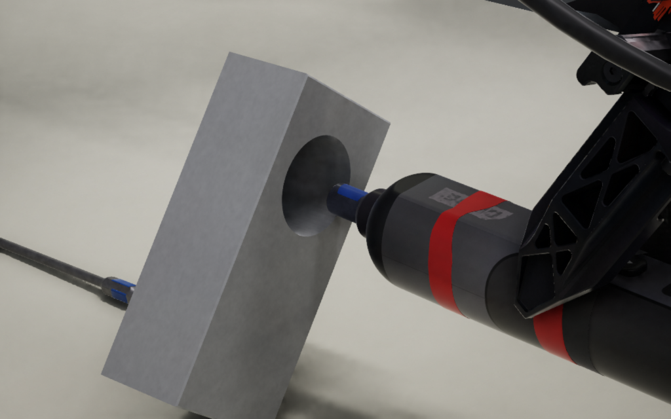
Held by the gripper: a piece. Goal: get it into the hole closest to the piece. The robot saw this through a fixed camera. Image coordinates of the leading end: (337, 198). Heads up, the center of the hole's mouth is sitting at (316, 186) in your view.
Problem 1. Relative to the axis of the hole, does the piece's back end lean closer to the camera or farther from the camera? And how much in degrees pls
closer, 4 degrees
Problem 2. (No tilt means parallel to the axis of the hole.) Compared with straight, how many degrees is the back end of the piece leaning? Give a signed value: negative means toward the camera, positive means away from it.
-4°
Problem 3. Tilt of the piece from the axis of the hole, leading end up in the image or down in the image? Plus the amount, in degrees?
up, 3 degrees
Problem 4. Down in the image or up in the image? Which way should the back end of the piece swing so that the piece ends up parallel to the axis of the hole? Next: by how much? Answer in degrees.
up, 3 degrees
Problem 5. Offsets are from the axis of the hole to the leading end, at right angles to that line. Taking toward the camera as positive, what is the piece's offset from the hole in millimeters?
-9 mm
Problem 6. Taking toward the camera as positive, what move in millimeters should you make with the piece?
9 mm
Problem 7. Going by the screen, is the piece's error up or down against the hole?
The error is down on the screen.
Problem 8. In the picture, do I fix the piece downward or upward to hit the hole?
Fix it upward in the picture.
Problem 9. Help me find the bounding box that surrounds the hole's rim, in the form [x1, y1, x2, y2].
[282, 135, 350, 236]
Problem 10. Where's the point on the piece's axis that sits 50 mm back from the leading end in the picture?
(454, 245)
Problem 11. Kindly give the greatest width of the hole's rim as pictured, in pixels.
104 px
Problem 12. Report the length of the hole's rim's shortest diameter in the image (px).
64 px
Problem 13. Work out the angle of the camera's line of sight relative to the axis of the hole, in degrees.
52 degrees
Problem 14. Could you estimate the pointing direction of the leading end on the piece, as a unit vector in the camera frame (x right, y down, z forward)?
[-0.70, -0.29, 0.65]
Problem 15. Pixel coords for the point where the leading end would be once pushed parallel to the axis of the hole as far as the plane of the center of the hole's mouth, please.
(332, 196)
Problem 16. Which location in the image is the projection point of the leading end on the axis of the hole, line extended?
(321, 187)
